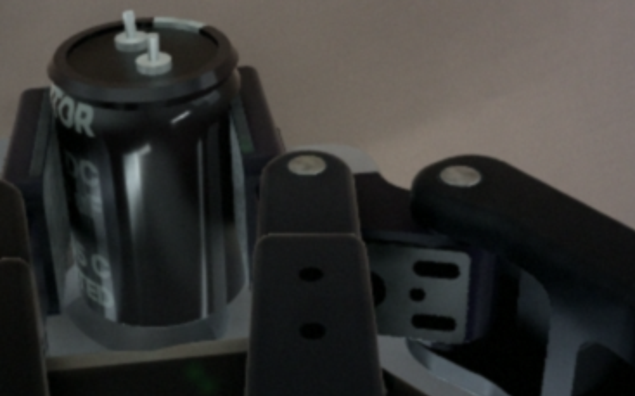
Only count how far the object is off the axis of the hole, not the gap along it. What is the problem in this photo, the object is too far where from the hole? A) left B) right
B

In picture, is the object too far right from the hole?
Yes

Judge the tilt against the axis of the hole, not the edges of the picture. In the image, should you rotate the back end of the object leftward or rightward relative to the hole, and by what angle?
Rightward, 15°
